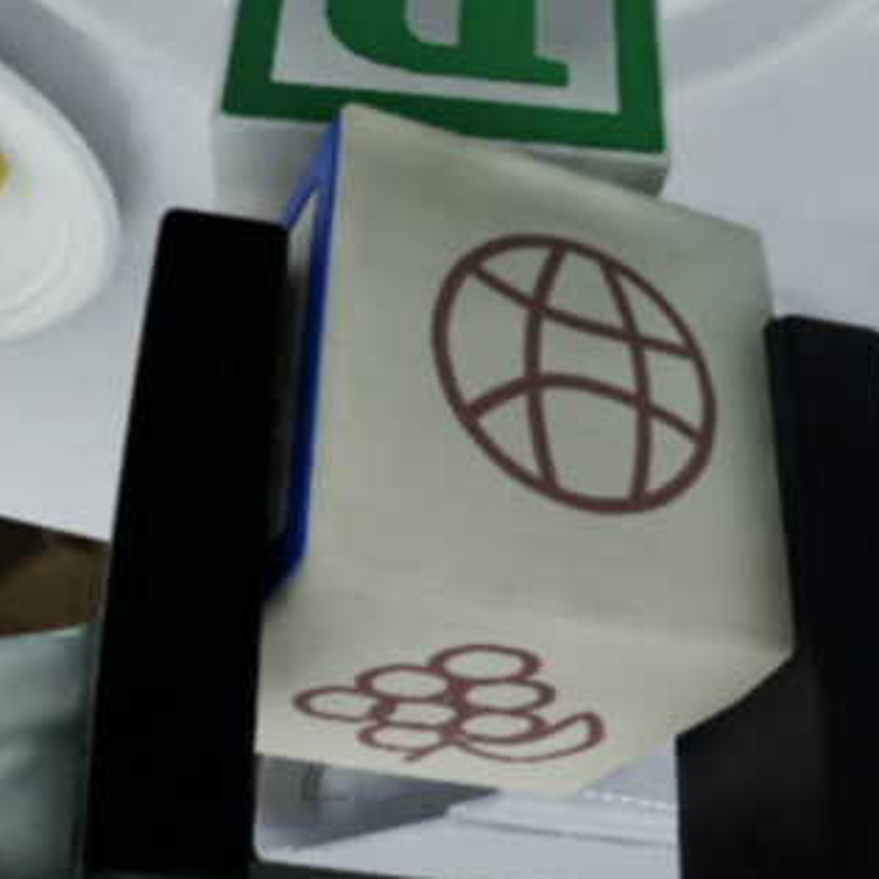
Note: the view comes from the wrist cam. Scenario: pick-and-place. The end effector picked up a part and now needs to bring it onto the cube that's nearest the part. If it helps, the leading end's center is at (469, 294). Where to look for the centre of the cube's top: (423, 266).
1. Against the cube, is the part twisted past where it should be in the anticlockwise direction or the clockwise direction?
clockwise

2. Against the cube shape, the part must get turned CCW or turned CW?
CCW

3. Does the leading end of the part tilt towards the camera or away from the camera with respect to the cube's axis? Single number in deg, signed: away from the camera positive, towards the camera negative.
5

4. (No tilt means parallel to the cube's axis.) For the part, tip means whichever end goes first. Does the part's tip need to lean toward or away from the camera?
It needs to lean toward the camera.

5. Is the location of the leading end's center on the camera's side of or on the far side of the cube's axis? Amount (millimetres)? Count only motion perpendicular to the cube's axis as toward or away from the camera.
1.9 mm to the camera's side

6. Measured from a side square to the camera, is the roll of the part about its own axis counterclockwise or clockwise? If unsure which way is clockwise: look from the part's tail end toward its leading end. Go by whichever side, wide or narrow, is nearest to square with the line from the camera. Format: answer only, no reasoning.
clockwise

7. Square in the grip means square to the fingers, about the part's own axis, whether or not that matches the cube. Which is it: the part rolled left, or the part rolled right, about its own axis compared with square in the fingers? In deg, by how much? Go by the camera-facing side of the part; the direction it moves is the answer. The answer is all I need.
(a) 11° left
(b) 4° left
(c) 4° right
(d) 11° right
d

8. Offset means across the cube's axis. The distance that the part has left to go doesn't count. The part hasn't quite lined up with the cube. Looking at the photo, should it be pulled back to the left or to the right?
It should be pulled back to the left.

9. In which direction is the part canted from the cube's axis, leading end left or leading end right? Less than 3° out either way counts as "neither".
neither

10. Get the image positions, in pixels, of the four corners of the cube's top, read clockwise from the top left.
(204, 117), (679, 160), (591, 379), (221, 349)

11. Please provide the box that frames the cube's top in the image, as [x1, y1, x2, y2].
[204, 117, 679, 379]

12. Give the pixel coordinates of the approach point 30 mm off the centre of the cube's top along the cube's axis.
(402, 681)

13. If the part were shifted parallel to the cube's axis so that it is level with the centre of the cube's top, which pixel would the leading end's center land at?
(470, 253)

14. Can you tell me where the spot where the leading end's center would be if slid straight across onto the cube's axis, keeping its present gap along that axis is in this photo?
(421, 306)
